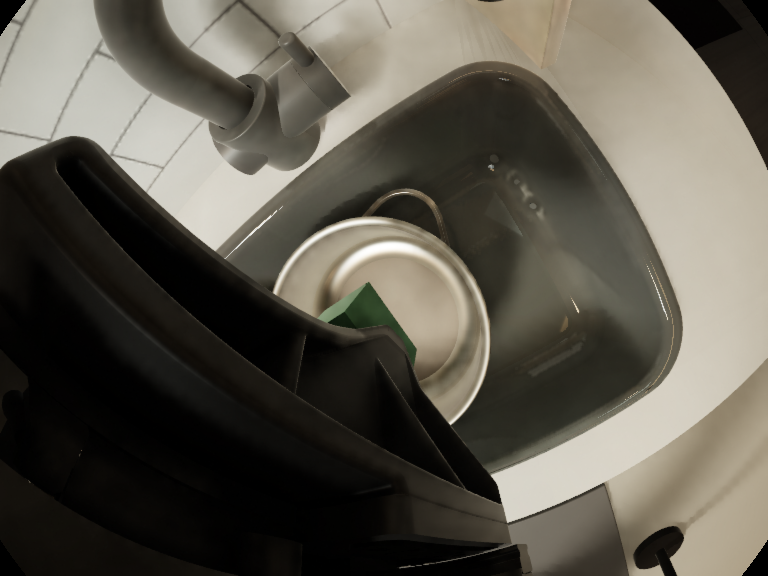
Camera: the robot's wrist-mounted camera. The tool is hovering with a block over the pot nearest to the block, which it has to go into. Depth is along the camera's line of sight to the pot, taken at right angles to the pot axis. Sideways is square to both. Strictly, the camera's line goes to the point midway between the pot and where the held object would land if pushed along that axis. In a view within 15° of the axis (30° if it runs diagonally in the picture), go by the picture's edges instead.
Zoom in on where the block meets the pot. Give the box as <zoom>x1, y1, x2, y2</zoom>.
<zoom>190, 60, 650, 520</zoom>
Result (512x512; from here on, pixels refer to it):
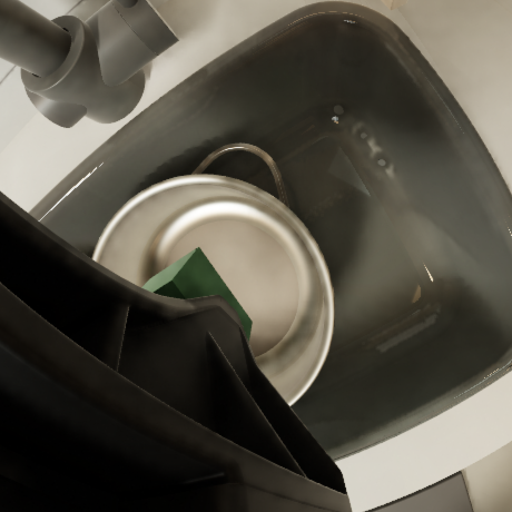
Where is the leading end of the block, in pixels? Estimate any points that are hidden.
(200, 300)
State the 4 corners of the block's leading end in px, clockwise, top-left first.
(149, 278), (199, 246), (252, 321), (202, 348)
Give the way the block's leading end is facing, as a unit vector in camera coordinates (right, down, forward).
[0.17, -0.29, 0.94]
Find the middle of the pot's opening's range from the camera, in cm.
15.8 cm
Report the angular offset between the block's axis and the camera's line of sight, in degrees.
27°
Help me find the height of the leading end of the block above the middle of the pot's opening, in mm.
9.0 mm
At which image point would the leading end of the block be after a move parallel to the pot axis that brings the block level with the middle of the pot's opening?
(208, 296)
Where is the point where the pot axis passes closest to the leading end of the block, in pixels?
(187, 316)
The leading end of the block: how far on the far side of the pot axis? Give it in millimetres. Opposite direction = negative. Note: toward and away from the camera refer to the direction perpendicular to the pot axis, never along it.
-9.1
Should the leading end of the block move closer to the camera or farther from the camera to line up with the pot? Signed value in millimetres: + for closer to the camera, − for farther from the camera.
-9.1
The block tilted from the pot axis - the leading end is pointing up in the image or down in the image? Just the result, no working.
up
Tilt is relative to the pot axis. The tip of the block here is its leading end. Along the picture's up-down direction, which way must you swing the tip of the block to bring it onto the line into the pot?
Downward
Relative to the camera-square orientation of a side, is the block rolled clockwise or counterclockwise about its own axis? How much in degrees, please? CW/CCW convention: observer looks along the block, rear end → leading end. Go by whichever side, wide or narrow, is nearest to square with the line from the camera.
clockwise, 29°
